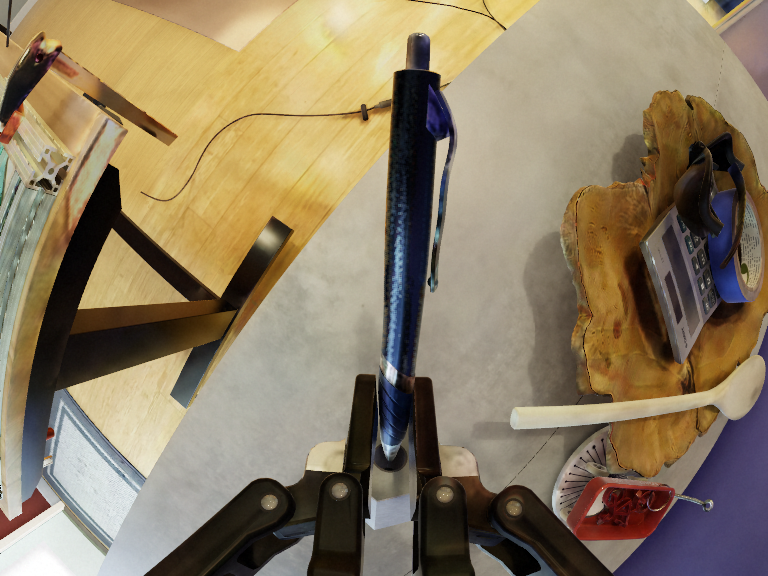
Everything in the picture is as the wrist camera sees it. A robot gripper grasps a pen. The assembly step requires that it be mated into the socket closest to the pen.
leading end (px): (390, 458)
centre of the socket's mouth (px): (389, 456)
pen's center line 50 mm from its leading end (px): (398, 369)
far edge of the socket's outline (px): (391, 443)
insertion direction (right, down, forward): [-0.04, 0.83, 0.56]
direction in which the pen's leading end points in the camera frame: [-0.04, 0.89, 0.45]
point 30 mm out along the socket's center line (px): (394, 418)
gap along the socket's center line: 1.5 mm
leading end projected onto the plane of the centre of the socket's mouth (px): (389, 460)
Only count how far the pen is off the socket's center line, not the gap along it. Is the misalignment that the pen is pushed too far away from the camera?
No
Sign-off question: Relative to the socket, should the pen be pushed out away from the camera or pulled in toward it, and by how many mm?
Out away from the camera, 1.6 mm
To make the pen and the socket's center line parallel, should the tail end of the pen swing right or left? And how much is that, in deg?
right, 1°
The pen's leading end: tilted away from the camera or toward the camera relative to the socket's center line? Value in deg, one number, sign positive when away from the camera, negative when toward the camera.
-7
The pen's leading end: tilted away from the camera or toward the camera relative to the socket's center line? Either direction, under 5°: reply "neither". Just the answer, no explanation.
toward
